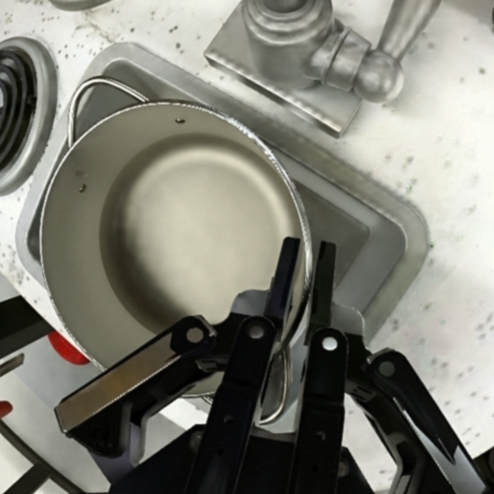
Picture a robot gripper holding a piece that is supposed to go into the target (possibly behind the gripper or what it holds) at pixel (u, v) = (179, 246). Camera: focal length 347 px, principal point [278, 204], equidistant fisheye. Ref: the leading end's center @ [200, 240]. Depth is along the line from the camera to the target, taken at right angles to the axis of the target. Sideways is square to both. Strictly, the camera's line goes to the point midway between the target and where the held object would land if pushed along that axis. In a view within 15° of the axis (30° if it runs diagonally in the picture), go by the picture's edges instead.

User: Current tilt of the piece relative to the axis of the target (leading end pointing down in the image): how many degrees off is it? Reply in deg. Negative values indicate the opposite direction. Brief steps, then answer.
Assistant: Leading end at [200, 240]
50 mm back along its center line: [162, 253]
If it were straight, that would be at [163, 256]
The difference has a component of 3.2 px up in the image
At about 2.3 px/mm, that's 3.2 / 2.3 = 1.4 mm
Its rear end leans asin(1.4 / 50) = 2° that way, so its leading end points down in the image
Answer: 2
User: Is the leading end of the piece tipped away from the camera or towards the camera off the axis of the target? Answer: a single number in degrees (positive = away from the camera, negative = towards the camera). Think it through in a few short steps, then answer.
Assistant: Leading end at [200, 240]
50 mm back along its center line: [162, 253]
If it were straight, that would be at [163, 256]
The difference has a component of 0.6 px away from the camera
At about 2.01 px/mm, that's 0.6 / 2.01 = 0.3 mm
Its rear end leans asin(0.3 / 50) = 0° that way
Answer: 0
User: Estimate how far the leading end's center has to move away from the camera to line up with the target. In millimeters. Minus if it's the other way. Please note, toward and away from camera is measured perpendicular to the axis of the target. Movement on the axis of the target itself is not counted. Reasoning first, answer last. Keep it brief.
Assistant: Leading end at [200, 240], target at [179, 246]
Gap along the axis ≈ 5.3 mm
Pushed straight in, it lands at [203, 239]
Its miss has a component of 24.8 px towards the camera
Scale that way ≈ 1.55 px/mm
Offset = 24.8 / 1.55 = 16.0 mm
Answer: 16.0
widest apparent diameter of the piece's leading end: 179 px
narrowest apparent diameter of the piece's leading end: 168 px
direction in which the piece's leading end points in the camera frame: [0.12, -0.01, 0.99]
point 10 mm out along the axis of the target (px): [172, 249]
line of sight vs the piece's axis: 21 degrees
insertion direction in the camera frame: [0.10, -0.03, 0.99]
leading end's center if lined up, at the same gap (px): [175, 247]
